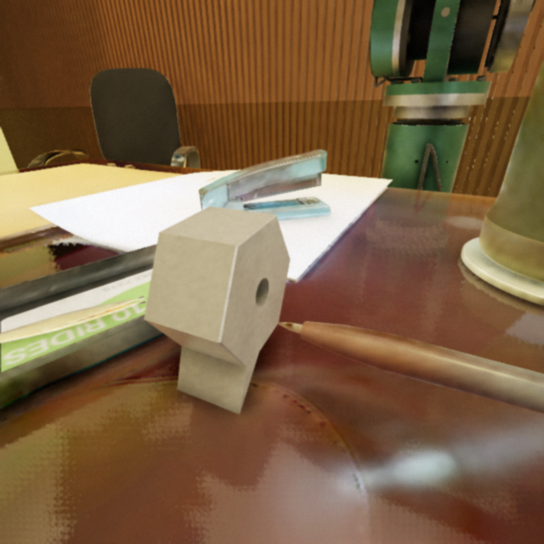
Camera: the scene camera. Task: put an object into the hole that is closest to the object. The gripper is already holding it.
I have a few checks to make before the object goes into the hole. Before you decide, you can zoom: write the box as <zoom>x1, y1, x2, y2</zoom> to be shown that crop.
<zoom>210, 210, 370, 370</zoom>
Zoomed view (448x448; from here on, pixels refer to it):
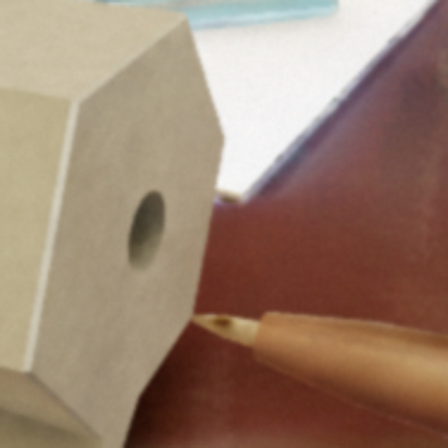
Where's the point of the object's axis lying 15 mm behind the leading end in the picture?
(319,351)
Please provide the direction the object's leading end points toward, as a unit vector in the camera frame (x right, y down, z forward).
[-0.91, -0.18, 0.38]
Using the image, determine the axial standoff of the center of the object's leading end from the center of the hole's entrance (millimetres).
8
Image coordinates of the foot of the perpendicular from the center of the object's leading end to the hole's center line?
(209,246)
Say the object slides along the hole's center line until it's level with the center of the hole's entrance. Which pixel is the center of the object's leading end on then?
(131,301)
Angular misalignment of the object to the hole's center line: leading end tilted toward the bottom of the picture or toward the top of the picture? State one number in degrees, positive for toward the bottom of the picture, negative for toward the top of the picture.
0
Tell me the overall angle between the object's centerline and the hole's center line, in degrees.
1
